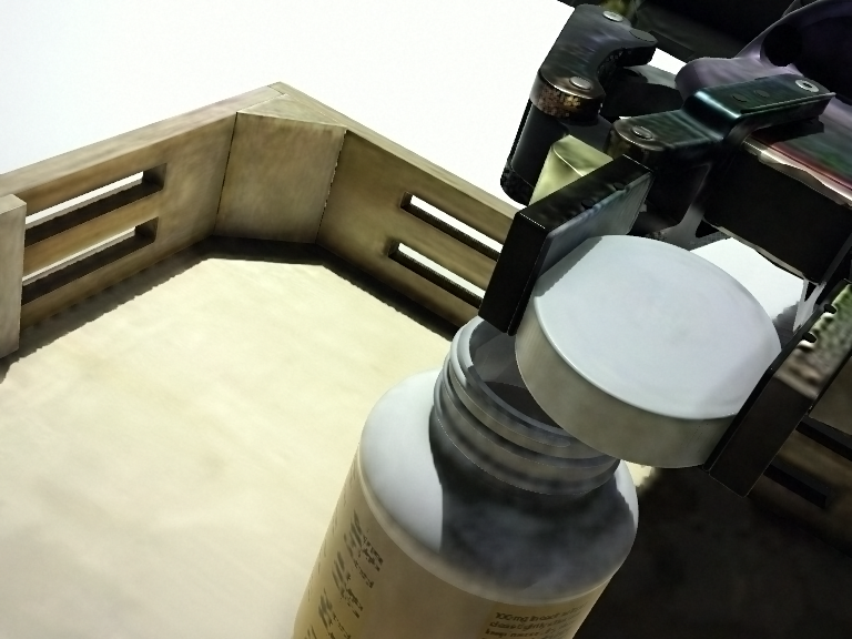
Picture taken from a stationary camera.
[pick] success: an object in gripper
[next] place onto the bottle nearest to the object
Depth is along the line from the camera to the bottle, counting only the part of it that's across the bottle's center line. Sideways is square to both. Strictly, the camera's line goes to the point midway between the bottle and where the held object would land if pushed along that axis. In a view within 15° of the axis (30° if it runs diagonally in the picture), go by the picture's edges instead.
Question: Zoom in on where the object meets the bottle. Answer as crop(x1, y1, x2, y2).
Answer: crop(362, 149, 852, 639)
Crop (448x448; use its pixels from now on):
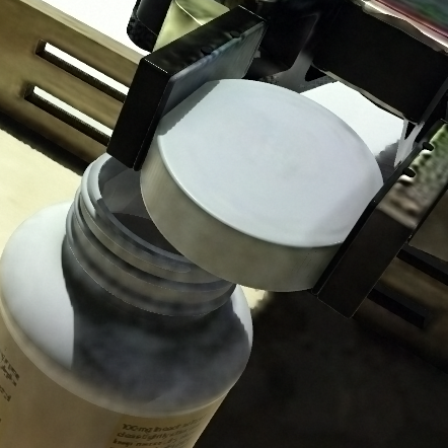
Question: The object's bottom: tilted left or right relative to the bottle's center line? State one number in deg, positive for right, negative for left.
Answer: 3
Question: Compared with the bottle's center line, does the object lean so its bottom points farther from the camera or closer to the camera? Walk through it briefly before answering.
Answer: If it were straight, the object would be seen about 58° from end-on
It's seen about 47° from end-on
Its tail end leans 58 - 47 = 11° closer to the camera, so its bottom points farther from the camera
Final answer: Farther
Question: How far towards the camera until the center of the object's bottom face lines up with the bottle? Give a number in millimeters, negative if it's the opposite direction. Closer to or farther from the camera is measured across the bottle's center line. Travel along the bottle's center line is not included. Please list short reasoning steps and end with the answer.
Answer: Bottom at (248, 200), bottle at (173, 201)
Gap along the axis ≈ 11.5 mm
Pushed straight on, it lands at (223, 245)
Its miss has a component of 15.7 px closer to the camera
Scale that way ≈ 3.0 px/mm
Offset = 15.7 / 3.0 = 5.2 mm
Final answer: -5.2
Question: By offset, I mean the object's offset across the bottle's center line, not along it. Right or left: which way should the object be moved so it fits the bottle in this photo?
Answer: left
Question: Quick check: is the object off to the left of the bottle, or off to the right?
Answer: It's off to the right.
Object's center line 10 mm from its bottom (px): (268, 161)
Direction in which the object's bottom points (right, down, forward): [-0.17, 0.69, 0.70]
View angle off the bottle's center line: 56°
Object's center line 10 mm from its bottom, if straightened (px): (273, 156)
